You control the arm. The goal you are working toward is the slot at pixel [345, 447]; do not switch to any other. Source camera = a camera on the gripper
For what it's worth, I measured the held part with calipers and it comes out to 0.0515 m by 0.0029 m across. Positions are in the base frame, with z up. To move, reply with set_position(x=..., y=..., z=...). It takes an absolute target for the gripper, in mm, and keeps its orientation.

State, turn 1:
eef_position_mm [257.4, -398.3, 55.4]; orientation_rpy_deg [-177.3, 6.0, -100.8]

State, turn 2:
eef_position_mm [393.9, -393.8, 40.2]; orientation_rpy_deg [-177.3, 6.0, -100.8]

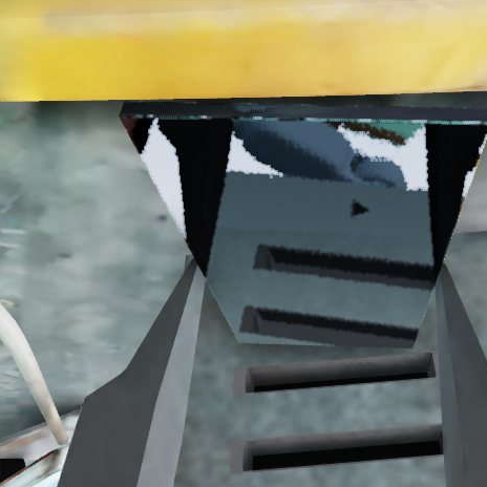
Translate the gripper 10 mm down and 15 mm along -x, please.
set_position(x=378.9, y=-393.8, z=30.2)
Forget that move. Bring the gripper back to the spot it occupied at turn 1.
set_position(x=257.4, y=-398.3, z=55.4)
